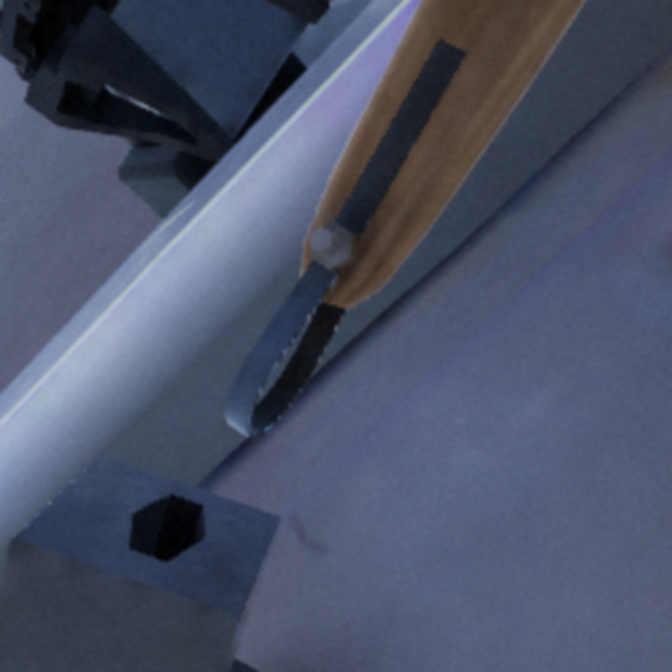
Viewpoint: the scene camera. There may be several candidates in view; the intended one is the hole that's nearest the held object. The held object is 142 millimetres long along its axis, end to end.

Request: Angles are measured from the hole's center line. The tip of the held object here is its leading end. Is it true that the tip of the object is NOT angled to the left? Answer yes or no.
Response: no
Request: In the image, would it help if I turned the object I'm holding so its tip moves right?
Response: Yes
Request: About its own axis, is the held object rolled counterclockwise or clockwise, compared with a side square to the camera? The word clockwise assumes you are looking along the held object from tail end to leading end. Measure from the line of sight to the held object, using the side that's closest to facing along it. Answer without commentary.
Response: Clockwise
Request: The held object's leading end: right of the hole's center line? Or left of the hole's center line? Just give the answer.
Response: Right
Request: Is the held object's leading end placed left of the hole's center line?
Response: No
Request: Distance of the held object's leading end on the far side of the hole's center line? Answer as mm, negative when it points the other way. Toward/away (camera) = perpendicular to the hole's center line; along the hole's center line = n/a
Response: -5.9
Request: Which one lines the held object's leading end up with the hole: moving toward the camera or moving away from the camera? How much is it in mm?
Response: Away, 5.9 mm
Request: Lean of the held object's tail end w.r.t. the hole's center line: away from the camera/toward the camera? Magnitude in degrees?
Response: Away, 5.1°
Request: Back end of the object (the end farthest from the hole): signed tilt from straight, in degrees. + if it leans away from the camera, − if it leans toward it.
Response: 5.1°
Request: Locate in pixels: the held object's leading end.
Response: [242, 431]
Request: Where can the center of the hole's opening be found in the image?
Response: [168, 525]
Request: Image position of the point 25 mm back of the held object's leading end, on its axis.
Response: [330, 285]
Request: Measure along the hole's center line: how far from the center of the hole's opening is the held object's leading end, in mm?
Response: 21.7 mm
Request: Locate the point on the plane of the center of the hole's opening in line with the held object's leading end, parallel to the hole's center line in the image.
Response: [206, 553]
